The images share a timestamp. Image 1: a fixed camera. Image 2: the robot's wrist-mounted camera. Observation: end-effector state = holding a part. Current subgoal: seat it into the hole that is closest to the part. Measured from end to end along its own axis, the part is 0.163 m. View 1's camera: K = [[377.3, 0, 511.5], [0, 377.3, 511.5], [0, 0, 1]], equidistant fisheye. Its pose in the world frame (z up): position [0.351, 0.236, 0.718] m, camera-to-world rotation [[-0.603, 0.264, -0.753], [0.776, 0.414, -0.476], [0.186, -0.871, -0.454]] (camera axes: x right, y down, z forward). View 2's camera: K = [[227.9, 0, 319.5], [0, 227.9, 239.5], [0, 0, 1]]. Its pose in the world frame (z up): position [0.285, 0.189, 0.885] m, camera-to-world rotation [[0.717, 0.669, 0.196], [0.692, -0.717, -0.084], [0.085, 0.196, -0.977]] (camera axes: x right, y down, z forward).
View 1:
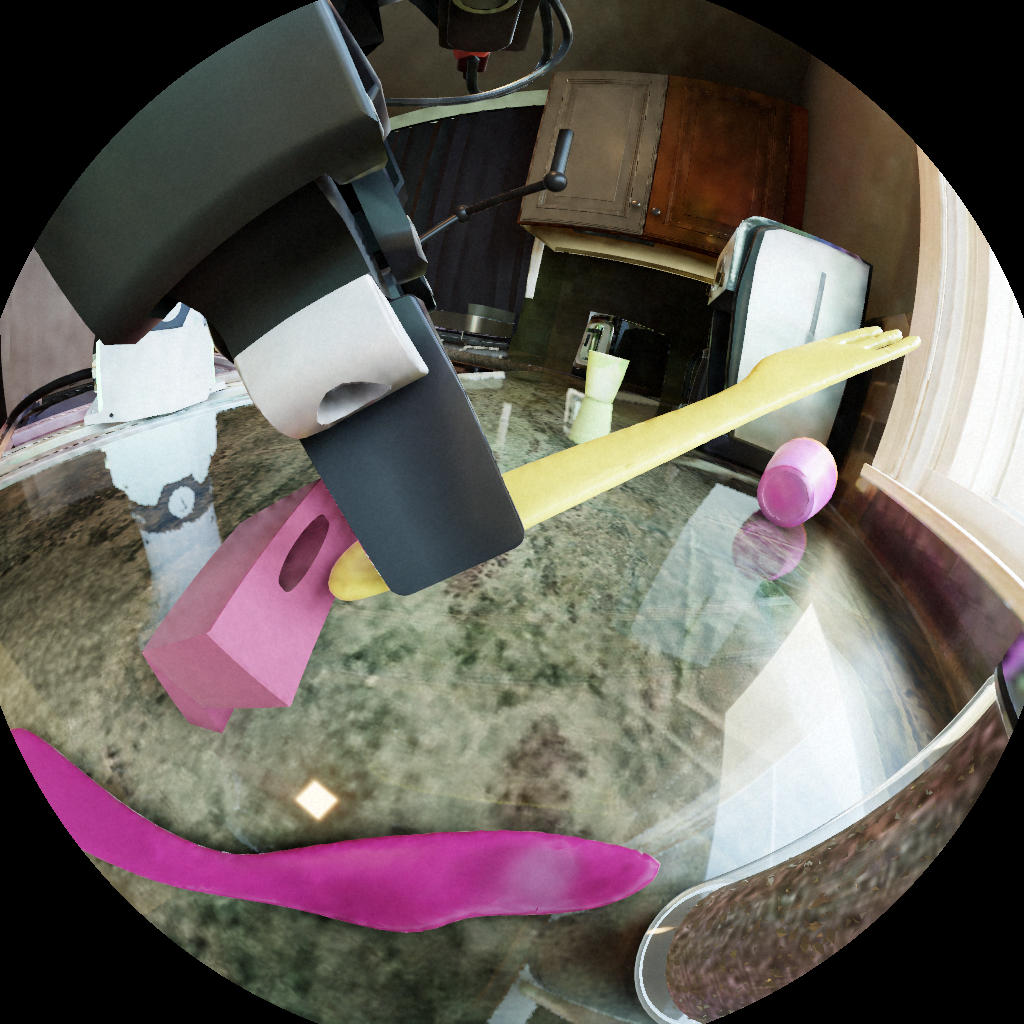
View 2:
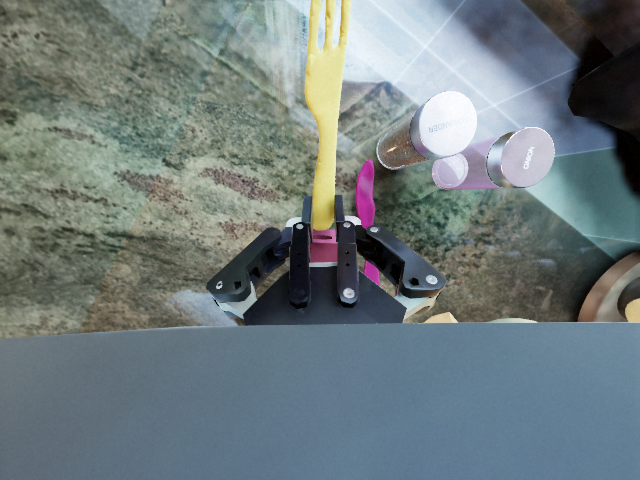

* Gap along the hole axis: 3 mm
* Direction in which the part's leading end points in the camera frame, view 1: [-0.91, 0.40, 0.08]
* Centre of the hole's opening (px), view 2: [319, 237]
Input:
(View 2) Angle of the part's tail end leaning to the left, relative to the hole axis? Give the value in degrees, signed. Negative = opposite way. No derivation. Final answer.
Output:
+7
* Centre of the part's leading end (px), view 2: [321, 230]
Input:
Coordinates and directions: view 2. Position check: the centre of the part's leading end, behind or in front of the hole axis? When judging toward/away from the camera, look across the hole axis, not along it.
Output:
Behind
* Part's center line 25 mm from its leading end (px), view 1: [434, 531]
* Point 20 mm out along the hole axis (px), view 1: [380, 518]
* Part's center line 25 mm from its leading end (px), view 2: [321, 209]
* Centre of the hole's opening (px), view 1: [305, 549]
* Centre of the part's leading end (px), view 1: [332, 577]
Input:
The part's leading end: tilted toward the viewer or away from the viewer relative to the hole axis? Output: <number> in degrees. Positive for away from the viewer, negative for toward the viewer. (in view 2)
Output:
+2
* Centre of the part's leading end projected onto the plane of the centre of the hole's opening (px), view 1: [323, 580]
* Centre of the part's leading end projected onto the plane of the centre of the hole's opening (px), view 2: [320, 232]
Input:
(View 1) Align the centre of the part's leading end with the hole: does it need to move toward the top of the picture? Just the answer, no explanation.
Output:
Yes
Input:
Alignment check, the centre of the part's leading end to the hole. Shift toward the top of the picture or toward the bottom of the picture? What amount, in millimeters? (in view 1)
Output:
7 mm up
